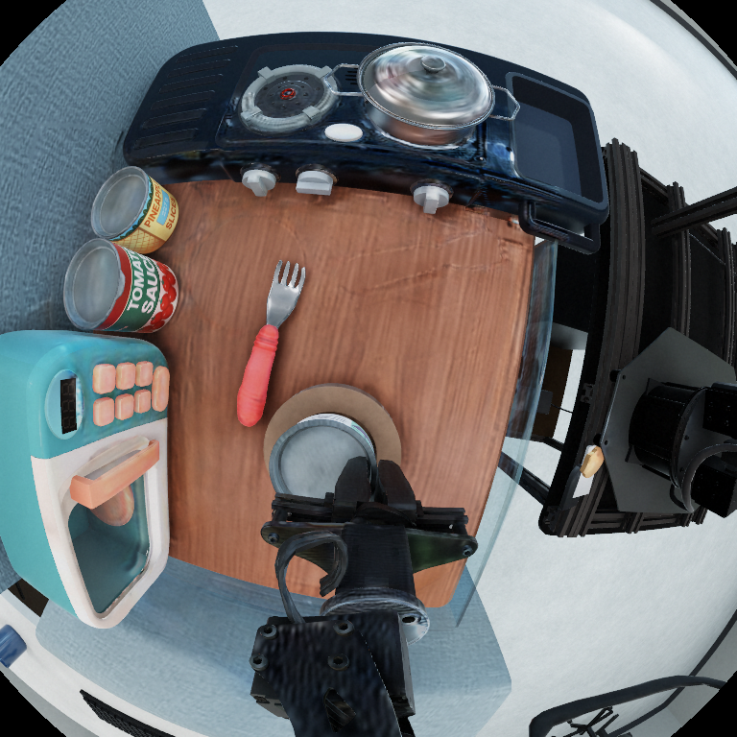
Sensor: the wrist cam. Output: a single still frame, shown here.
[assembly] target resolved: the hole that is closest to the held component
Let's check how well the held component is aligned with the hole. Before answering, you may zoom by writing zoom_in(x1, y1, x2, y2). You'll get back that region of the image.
zoom_in(260, 380, 430, 550)
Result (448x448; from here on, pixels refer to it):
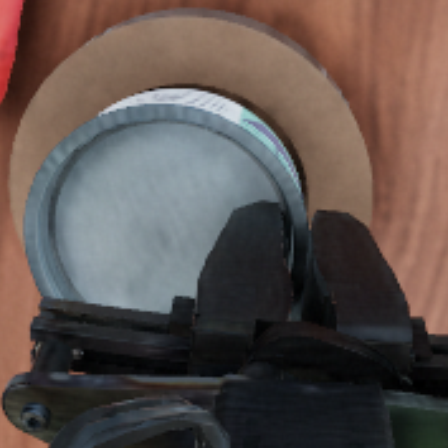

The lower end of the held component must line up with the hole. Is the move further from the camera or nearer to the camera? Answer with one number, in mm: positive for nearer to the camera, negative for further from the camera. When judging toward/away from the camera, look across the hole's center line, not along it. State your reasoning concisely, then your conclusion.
Leading end at (178, 208), hole at (187, 200)
Gap along the axis ≈ 19.0 mm
Pushed straight in, it lands at (185, 187)
Its miss has a component of 12.3 px nearer to the camera
Scale that way ≈ 3.28 px/mm
Offset = 12.3 / 3.28 = 3.8 mm
Answer: -3.8

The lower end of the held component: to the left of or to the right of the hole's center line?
Left
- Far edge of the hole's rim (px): (159, 304)
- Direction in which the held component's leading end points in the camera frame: [-0.01, -0.01, 1.00]
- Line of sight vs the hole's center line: 19°
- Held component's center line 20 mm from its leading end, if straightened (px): (171, 235)
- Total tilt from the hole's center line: 3°
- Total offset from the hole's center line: 4.2 mm
